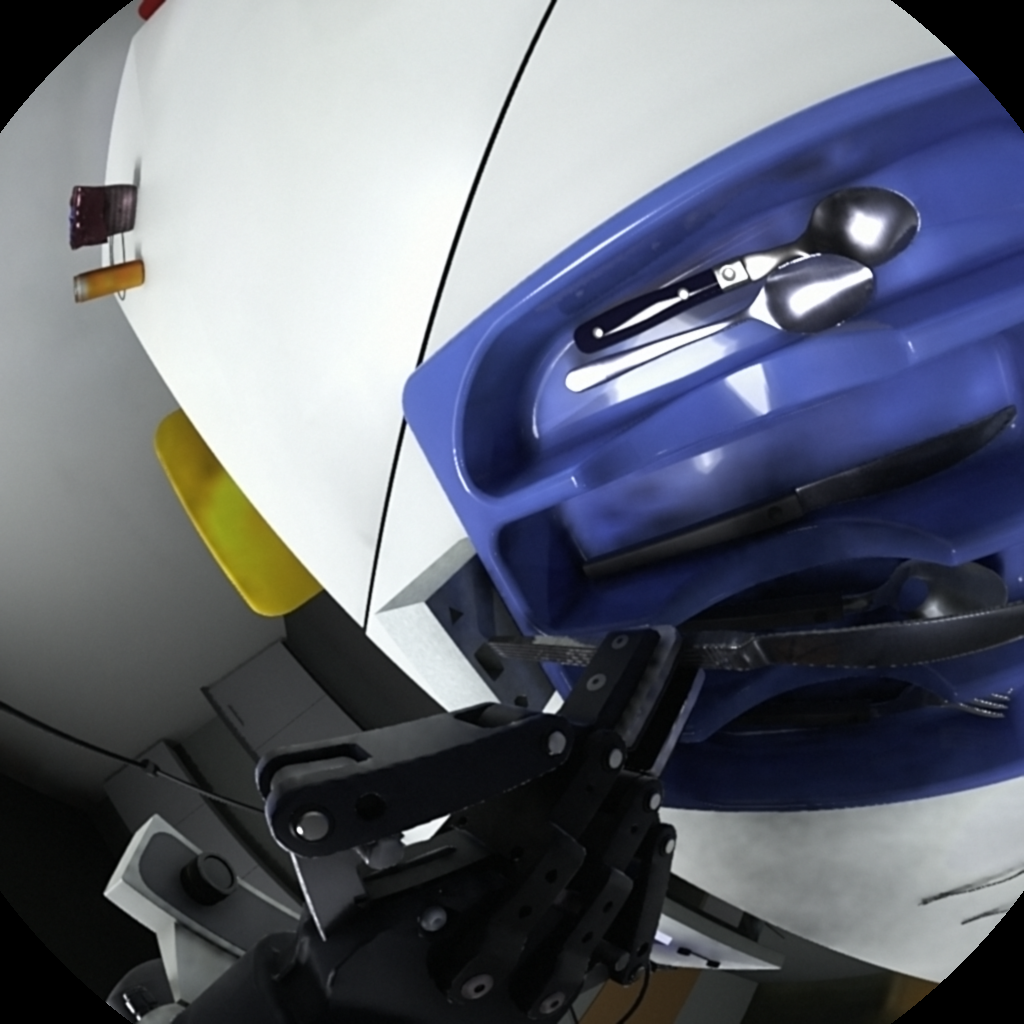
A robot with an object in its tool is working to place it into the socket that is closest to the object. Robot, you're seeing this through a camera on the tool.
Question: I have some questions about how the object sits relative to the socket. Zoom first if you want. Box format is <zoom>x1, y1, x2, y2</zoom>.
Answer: <zoom>450, 590, 580, 720</zoom>
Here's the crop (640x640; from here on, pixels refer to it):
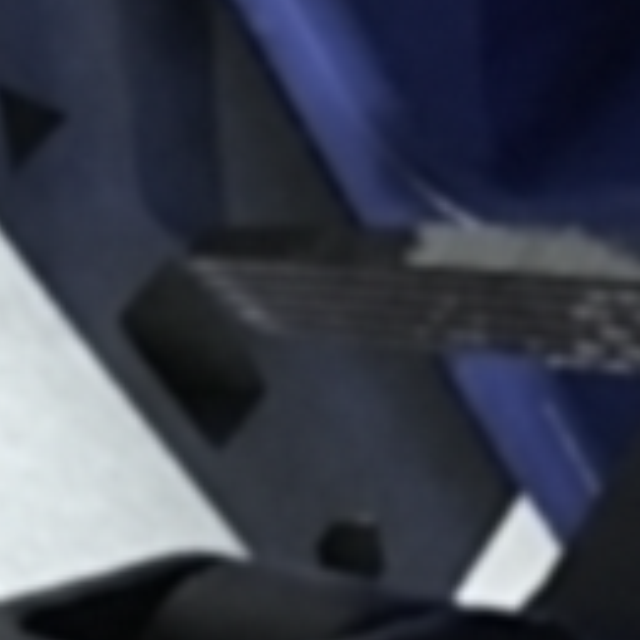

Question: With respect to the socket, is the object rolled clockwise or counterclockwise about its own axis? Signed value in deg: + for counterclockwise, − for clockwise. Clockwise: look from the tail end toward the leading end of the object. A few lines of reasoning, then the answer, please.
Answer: Across its leading end, its midline runs from [215, 297] to [241, 259]
Matched to the socket, that would run from [213, 294] to [244, 262]
So it's rolled about 10° counterclockwise
Answer: 10

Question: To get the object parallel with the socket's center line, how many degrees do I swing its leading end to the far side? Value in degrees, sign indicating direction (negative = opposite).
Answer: -8

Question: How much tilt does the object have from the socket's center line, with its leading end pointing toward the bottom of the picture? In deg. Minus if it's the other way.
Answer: -6

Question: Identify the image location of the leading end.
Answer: [228, 278]

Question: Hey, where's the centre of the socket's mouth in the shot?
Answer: [195, 354]

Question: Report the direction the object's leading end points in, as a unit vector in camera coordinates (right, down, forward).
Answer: [-0.57, 0.21, 0.79]

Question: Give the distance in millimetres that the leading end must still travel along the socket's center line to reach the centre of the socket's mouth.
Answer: 6.9 mm

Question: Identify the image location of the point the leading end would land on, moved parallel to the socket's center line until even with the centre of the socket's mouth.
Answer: [182, 283]

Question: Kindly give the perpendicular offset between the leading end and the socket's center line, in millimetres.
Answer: 7.0 mm

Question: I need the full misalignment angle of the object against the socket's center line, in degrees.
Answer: 10 degrees
